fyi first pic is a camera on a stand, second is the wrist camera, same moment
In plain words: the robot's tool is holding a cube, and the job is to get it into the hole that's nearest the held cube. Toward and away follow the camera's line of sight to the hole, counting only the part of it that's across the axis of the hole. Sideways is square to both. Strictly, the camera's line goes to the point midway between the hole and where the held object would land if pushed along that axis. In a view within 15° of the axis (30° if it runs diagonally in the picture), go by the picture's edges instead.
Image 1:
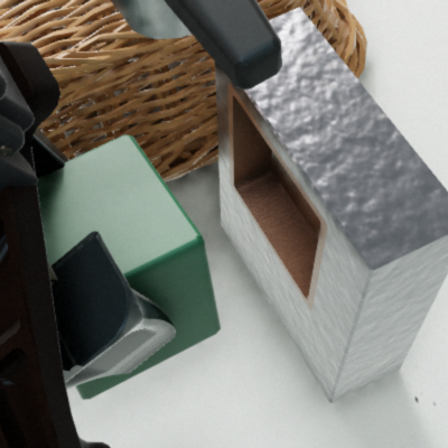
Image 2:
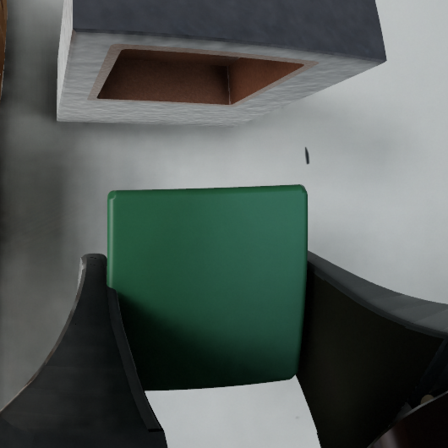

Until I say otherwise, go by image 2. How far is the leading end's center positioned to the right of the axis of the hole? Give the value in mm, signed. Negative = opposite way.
1
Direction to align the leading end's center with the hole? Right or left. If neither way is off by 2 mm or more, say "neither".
neither
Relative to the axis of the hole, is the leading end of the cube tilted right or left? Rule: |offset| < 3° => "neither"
neither
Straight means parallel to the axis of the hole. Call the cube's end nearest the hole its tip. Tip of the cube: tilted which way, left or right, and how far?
2° to the left
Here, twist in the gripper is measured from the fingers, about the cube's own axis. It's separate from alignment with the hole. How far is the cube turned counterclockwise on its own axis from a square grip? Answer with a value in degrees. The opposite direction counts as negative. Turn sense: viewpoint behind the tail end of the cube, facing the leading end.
10
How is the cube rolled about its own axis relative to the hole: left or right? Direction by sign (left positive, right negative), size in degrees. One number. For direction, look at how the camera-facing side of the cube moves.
9
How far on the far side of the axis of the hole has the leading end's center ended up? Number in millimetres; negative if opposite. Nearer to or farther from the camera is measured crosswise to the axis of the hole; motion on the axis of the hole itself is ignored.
-5
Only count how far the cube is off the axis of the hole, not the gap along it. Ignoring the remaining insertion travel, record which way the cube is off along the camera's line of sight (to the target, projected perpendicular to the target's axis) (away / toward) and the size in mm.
Toward, 5 mm
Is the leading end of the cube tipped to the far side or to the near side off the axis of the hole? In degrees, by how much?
1° to the near side
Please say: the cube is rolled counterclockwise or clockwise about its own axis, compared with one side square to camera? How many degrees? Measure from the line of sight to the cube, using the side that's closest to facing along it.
11° clockwise
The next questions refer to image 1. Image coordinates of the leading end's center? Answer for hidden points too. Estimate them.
[177, 232]
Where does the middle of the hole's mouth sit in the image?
[271, 201]
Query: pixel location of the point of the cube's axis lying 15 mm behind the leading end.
[134, 254]
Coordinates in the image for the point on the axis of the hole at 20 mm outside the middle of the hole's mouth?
[216, 227]
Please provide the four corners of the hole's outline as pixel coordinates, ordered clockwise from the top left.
[232, 93], [321, 222], [307, 301], [233, 185]
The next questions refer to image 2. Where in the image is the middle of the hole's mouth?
[189, 82]
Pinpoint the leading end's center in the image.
[193, 190]
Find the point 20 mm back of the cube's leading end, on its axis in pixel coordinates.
[193, 260]
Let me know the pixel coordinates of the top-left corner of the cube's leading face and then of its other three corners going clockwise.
[107, 190], [309, 183], [248, 189], [108, 193]
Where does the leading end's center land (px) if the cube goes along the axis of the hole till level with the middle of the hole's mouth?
[191, 78]
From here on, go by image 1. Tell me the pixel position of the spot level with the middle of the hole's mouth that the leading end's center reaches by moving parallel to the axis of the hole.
[270, 190]
